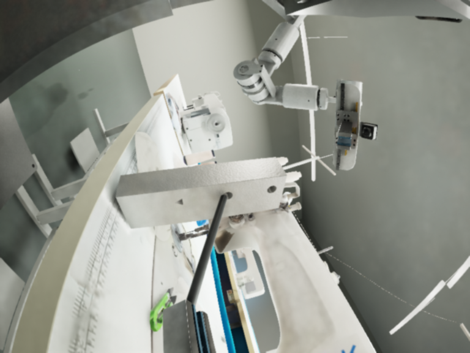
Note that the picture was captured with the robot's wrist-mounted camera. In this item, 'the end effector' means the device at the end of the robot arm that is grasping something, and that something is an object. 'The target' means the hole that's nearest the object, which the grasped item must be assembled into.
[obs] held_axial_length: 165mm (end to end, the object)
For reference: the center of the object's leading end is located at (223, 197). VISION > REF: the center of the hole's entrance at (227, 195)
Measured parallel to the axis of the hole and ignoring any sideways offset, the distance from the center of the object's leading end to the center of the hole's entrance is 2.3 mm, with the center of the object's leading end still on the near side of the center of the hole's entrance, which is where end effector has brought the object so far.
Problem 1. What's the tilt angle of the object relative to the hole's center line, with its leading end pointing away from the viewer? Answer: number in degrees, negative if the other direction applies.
11
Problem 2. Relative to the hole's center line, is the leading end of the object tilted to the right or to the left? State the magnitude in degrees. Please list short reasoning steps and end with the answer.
Leading end at (223, 197)
50 mm back along its center line: (211, 235)
If it were straight, that would be at (235, 239)
The difference has a component of 21.6 px to the left
At about 1.19 px/mm, that's 21.6 / 1.19 = 18.2 mm
Its back end leans asin(18.2 / 50) = 21° that way, so its leading end points to the right
So: right, 21°
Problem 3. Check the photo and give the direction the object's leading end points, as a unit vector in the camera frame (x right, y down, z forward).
[0.16, -0.56, 0.81]
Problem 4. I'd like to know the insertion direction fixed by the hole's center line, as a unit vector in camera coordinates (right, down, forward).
[-0.23, -0.64, 0.73]
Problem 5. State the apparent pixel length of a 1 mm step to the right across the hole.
1.0
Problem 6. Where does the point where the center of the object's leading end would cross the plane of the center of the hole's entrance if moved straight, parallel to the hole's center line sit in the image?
(223, 195)
